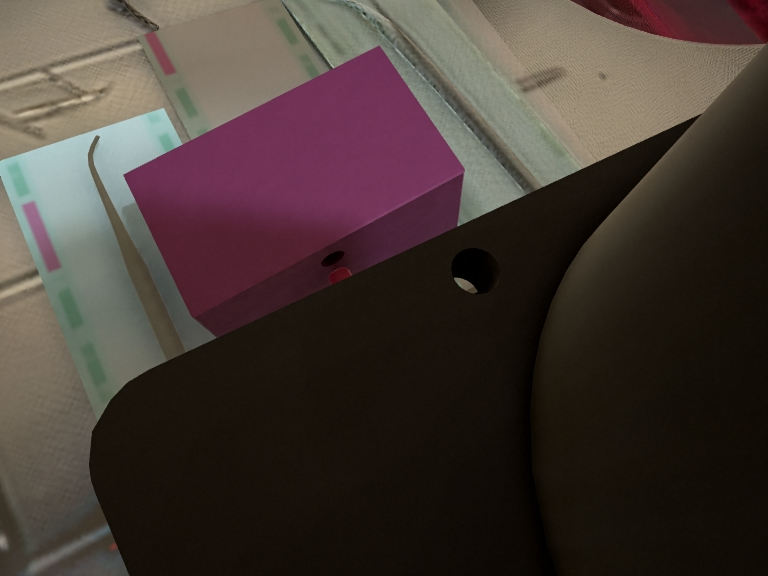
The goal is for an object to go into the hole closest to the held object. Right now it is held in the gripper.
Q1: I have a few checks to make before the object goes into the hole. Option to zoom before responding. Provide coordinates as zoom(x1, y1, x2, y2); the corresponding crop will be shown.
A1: zoom(270, 220, 370, 320)
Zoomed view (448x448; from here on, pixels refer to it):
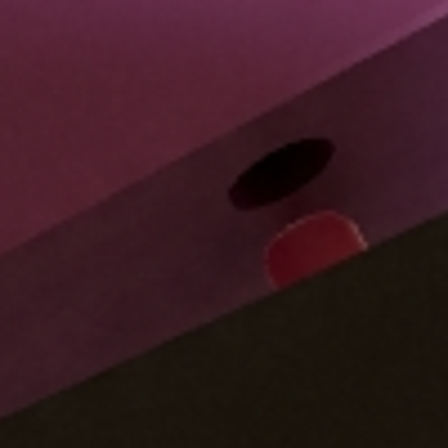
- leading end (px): (301, 235)
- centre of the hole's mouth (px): (281, 173)
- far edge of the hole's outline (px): (292, 193)
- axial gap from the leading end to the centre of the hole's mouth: 2 mm
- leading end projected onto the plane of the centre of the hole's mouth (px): (288, 211)
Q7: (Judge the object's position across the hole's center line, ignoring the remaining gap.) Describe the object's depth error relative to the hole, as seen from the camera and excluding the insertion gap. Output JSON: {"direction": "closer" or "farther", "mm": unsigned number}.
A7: {"direction": "farther", "mm": 5}
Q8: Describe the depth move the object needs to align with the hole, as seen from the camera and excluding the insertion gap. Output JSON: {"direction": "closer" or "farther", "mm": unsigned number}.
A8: {"direction": "closer", "mm": 5}
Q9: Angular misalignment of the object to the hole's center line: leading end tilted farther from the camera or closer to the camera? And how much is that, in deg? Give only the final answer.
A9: closer, 0.5°
